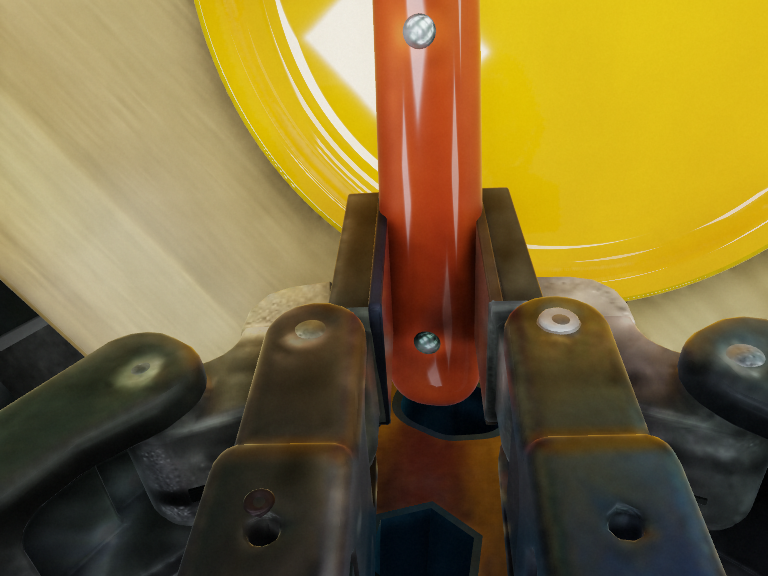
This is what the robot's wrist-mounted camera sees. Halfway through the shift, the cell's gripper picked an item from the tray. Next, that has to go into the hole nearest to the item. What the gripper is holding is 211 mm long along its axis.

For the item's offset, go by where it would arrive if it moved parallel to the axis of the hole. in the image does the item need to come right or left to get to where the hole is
right

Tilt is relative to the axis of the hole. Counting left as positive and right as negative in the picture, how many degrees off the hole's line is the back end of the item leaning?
4°

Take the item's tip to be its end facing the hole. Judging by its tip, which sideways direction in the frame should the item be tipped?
Left
